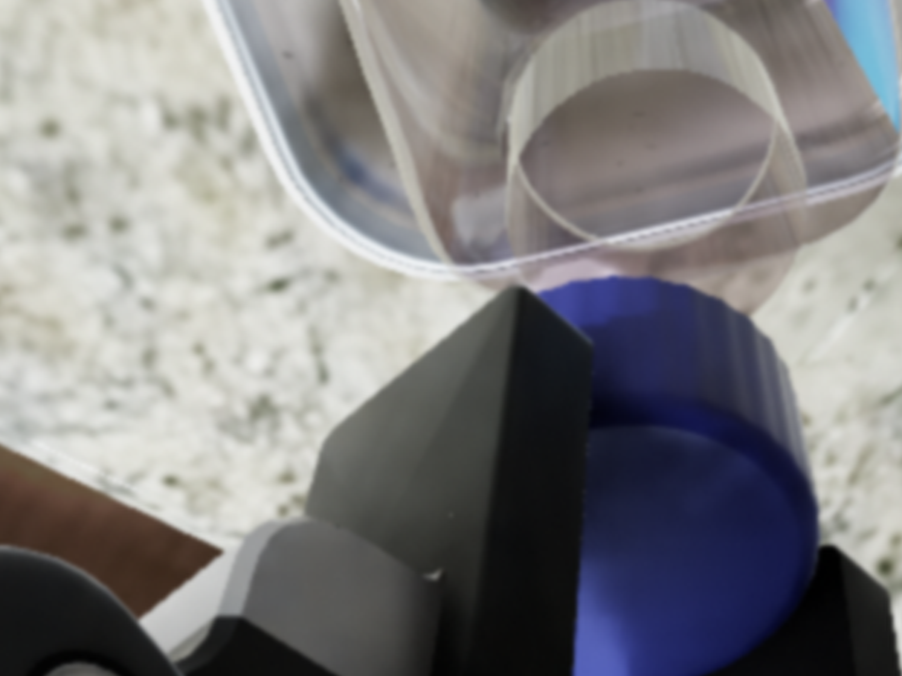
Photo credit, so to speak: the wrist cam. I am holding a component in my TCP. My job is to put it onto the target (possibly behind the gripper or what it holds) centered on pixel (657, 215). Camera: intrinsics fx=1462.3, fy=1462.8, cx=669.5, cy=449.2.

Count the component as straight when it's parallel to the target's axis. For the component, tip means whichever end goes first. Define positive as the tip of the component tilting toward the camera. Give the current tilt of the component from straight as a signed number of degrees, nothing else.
5
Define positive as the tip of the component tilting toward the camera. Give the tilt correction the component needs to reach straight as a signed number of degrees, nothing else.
-5
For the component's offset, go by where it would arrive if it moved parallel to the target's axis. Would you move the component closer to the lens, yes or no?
Yes
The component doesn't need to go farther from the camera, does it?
No, it doesn't.
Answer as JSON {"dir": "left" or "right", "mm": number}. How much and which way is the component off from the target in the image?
{"dir": "left", "mm": 5.4}
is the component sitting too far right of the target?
no
